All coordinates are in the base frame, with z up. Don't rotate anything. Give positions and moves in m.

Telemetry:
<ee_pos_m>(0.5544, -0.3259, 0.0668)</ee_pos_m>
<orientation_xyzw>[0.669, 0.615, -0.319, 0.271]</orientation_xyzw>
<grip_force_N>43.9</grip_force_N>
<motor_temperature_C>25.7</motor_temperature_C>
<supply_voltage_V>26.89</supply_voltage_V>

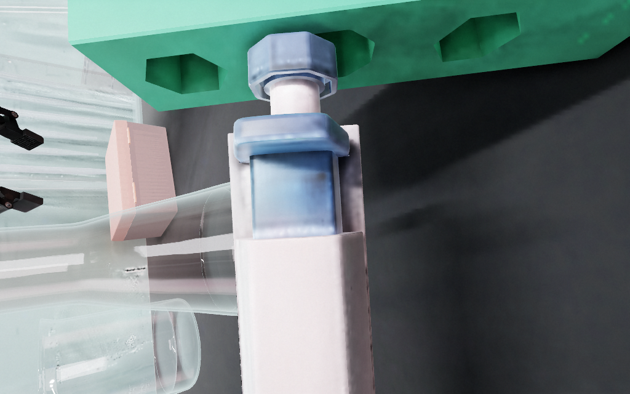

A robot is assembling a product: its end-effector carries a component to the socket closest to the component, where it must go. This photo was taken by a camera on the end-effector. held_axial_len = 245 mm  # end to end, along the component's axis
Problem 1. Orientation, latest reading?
[0.669, 0.615, -0.319, 0.271]
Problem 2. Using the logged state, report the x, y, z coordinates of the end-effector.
(0.5544, -0.3259, 0.0668)
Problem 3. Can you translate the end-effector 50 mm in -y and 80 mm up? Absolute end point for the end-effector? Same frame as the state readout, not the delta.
(0.5544, -0.3759, 0.1468)
